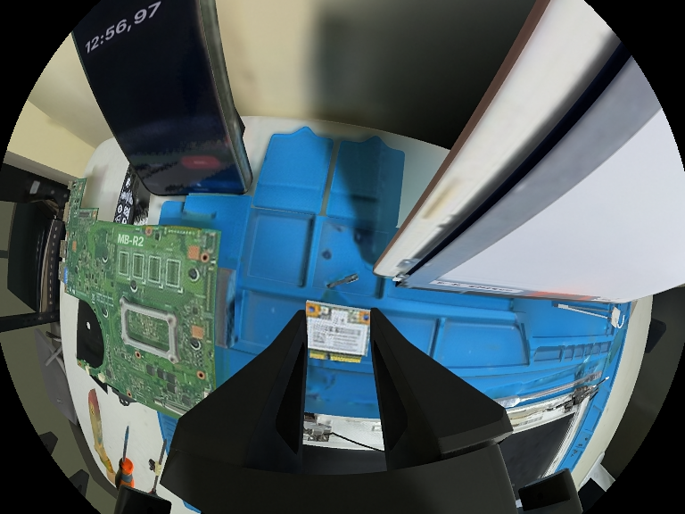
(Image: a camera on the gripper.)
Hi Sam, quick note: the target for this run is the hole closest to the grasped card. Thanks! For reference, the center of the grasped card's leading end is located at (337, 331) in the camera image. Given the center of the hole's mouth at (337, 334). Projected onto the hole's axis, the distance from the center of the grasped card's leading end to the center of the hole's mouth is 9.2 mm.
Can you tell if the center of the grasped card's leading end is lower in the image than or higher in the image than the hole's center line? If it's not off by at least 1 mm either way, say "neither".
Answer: higher

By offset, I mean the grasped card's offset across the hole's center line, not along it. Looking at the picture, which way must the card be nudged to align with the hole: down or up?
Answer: Down

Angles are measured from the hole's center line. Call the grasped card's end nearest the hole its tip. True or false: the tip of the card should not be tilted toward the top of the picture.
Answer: True

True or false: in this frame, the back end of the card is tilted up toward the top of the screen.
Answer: False

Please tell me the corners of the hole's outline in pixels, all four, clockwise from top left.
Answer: (243, 289), (439, 318), (428, 368), (238, 341)

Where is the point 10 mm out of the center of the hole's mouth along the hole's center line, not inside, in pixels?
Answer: (337, 339)

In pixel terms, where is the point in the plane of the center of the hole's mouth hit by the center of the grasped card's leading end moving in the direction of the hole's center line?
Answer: (337, 327)
